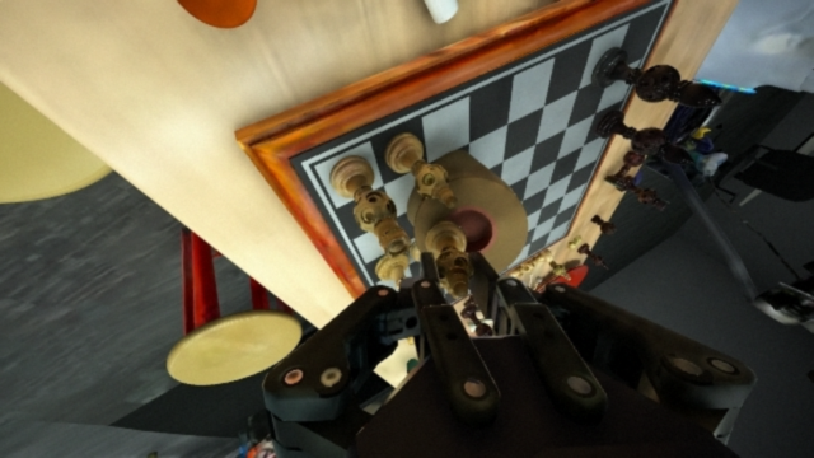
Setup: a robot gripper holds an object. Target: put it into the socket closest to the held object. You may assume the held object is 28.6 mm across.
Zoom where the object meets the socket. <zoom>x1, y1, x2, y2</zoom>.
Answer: <zoom>360, 170, 500, 310</zoom>
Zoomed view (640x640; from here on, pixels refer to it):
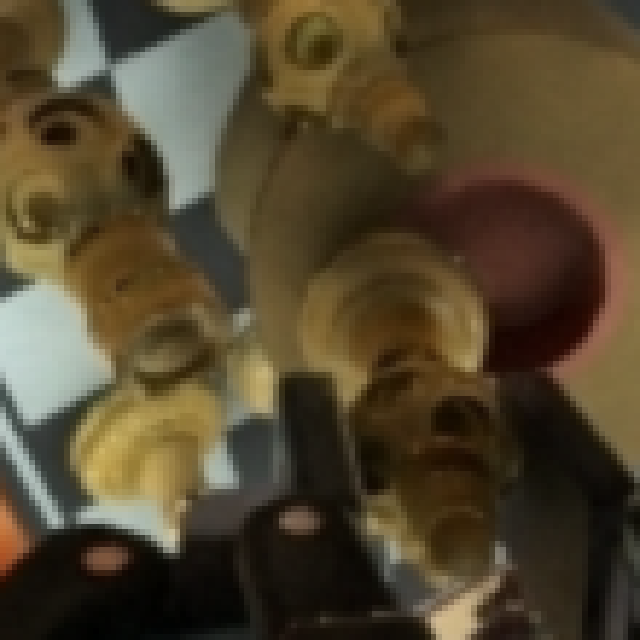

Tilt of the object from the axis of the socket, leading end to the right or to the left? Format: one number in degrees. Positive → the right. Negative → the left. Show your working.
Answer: Leading end at (390, 315)
50 mm back along its center line: (442, 472)
If it were straight, that would be at (371, 490)
The difference has a component of 70.3 px to the right
At about 8.68 px/mm, that's 70.3 / 8.68 = 8.1 mm
Its rear end leans asin(8.1 / 50) = 9° that way, so its leading end points to the left
Answer: -9

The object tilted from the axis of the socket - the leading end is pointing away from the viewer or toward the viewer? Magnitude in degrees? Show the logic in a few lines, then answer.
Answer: If it were straight, the object would be seen about 24° from end-on
It's seen about 22° from end-on
Its rear end leans 24 - 22 = 2° toward the viewer, so its leading end points away from the viewer
Answer: 2° away

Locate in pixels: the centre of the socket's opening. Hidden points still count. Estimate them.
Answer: (498, 282)

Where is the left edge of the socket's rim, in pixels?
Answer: (390, 281)

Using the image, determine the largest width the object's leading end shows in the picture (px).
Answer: 188

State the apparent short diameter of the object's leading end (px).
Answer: 173

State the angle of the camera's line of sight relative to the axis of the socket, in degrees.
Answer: 23

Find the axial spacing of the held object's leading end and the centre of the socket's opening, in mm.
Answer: 9.3

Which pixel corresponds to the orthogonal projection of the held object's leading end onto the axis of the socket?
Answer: (500, 306)

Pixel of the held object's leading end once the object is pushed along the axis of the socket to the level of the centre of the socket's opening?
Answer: (392, 292)
